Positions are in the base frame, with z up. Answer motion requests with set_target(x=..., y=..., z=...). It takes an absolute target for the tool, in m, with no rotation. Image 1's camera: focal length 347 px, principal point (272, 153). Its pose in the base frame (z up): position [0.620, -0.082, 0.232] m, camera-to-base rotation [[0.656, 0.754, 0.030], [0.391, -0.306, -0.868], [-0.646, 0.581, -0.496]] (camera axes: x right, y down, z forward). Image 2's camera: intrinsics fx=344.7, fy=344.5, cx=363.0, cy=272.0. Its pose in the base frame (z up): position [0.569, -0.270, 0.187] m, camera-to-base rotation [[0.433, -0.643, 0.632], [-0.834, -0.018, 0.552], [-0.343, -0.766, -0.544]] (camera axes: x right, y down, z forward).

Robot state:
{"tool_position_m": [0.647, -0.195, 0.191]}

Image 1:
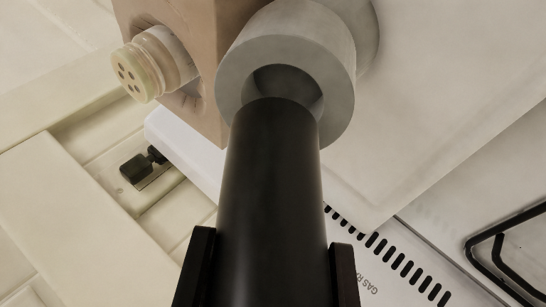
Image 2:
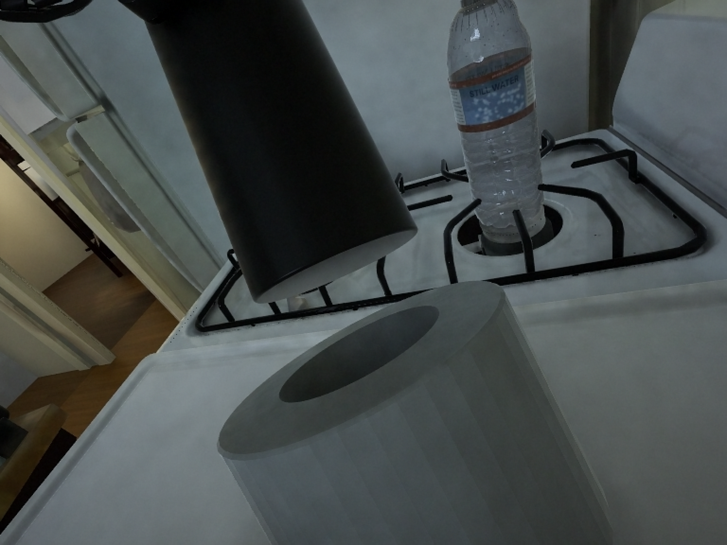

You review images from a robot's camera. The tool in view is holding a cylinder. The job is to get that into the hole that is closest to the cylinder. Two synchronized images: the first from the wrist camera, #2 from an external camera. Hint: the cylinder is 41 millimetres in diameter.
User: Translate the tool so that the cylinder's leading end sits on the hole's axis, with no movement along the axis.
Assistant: set_target(x=0.644, y=-0.191, z=0.190)
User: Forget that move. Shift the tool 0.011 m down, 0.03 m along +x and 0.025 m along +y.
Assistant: set_target(x=0.677, y=-0.170, z=0.180)
